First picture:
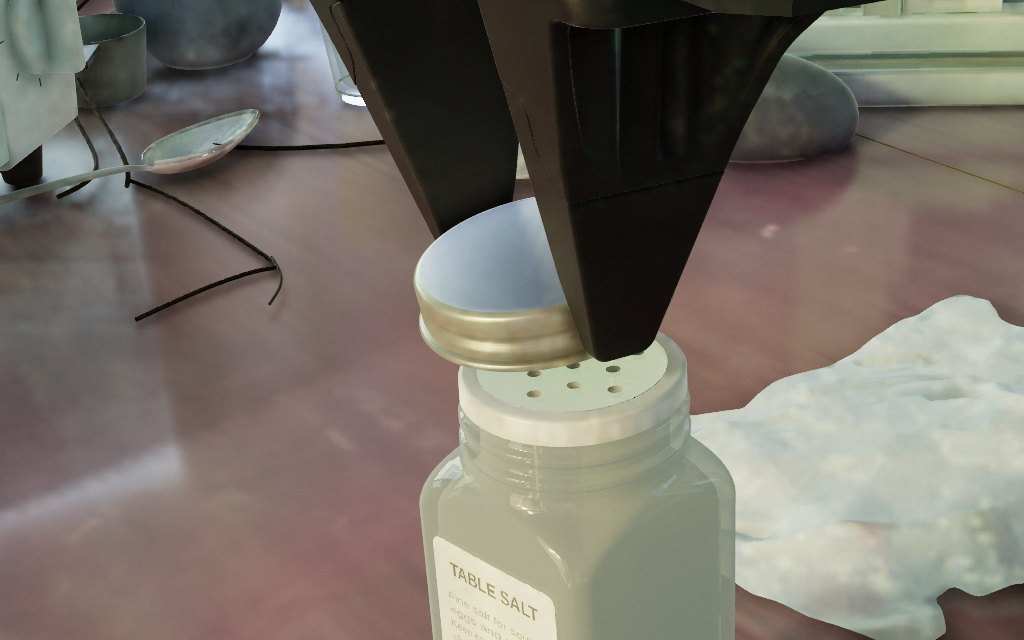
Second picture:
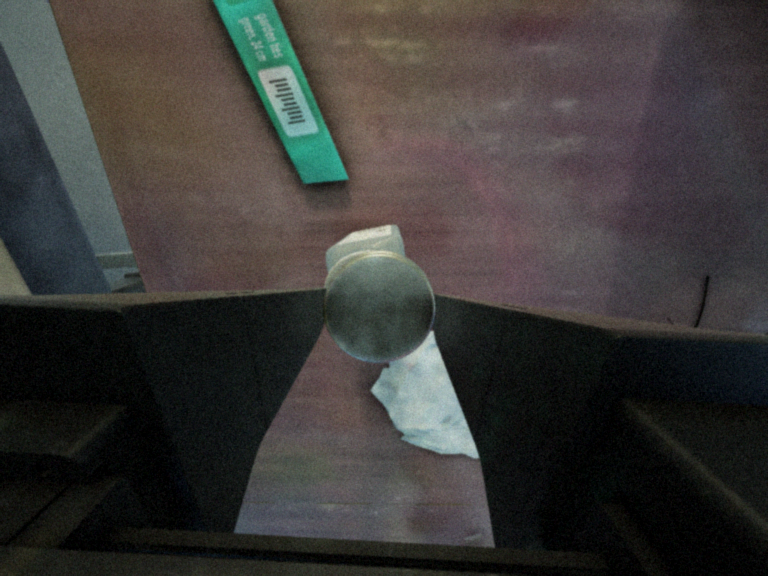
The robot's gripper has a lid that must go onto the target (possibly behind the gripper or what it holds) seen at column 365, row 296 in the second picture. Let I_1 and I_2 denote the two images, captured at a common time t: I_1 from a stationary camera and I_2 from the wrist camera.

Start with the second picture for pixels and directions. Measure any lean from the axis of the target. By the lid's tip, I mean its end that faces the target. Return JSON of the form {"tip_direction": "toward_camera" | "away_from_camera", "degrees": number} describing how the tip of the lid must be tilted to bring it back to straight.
{"tip_direction": "toward_camera", "degrees": 8.8}
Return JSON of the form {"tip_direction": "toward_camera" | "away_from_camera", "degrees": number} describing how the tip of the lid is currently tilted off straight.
{"tip_direction": "away_from_camera", "degrees": 8.8}
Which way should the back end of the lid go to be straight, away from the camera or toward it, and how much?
Away from the camera, 8.8 degrees.
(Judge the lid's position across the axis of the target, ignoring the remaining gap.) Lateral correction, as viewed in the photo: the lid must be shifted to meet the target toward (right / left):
Left
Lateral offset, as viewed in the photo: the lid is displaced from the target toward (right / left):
Right
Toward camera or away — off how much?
1 mm toward the camera.
